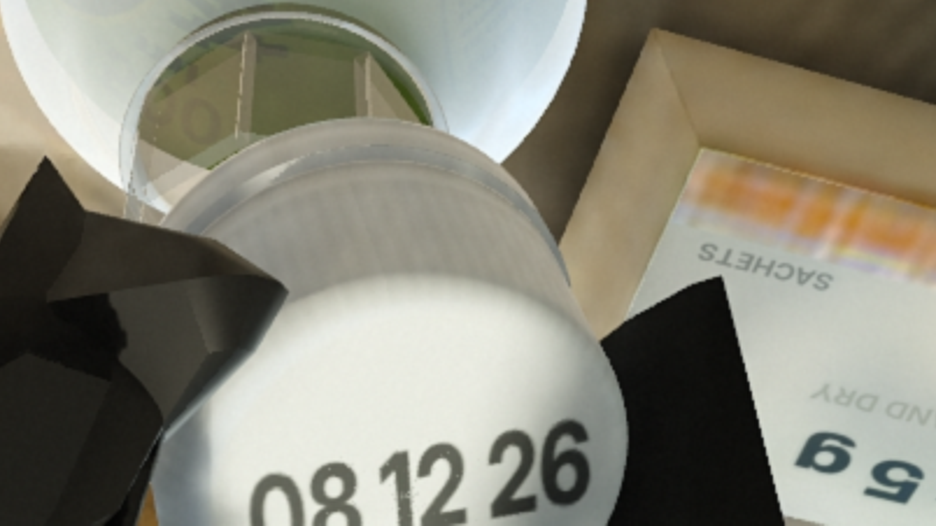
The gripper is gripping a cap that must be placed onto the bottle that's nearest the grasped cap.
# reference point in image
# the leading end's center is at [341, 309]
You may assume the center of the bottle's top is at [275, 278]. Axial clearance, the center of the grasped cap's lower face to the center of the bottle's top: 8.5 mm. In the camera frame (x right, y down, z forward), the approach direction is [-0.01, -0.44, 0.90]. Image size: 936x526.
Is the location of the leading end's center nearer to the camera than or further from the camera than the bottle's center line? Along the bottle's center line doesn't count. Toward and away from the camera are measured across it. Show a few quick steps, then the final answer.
Leading end at [341, 309], bottle at [275, 278]
Gap along the axis ≈ 8.5 mm
Pushed straight on, it lands at [340, 245]
Its miss has a component of 33.8 px nearer to the camera
Scale that way ≈ 10.78 px/mm
Offset = 33.8 / 10.78 = 3.1 mm
=> nearer
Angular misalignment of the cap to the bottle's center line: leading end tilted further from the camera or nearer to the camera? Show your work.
If it were straight, the cap would be seen about 36° from end-on
It's seen about 34° from end-on
Its rear end leans 36 - 34 = 2° nearer to the camera, so its leading end points further from the camera
=> further
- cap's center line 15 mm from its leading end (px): [384, 434]
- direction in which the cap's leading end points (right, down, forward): [-0.19, -0.39, 0.90]
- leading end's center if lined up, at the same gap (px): [272, 344]
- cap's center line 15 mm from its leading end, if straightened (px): [343, 445]
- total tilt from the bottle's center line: 11°
